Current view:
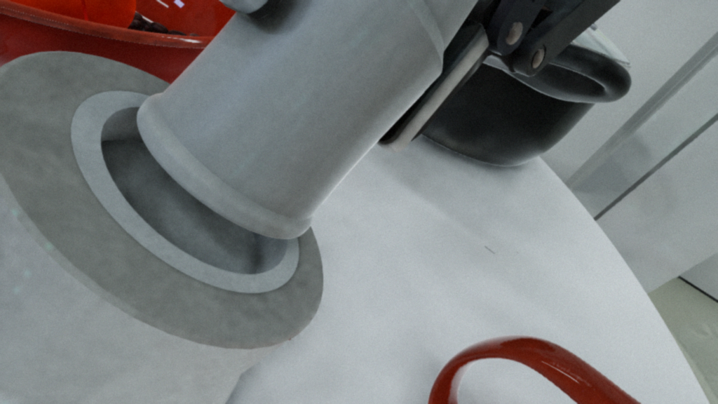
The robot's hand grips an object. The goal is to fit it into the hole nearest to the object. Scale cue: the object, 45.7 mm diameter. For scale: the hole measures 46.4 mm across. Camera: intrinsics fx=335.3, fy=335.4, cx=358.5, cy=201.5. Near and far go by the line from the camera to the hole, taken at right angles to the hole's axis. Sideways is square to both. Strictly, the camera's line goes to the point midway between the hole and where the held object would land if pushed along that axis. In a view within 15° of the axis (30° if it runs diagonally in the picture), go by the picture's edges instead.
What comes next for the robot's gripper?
Tilt the object's tail end 6° down in the image and 4° towards the camera, pivoting on its leading end. Move the object 6.3 mm towards the camera. Then guide it straight in.
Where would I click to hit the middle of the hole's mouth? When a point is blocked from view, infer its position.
(213, 187)
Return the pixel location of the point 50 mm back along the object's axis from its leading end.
(375, 8)
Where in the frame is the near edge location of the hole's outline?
(159, 236)
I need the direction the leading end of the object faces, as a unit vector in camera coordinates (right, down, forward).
[-0.69, 0.69, 0.20]
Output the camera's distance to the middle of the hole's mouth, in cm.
8.4 cm
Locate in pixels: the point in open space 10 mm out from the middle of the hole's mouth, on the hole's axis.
(243, 160)
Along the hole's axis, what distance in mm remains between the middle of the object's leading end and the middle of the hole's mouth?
2.8 mm
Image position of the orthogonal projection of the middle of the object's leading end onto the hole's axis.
(221, 180)
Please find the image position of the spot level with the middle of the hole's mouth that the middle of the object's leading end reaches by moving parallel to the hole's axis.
(224, 180)
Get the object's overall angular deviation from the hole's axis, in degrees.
7°
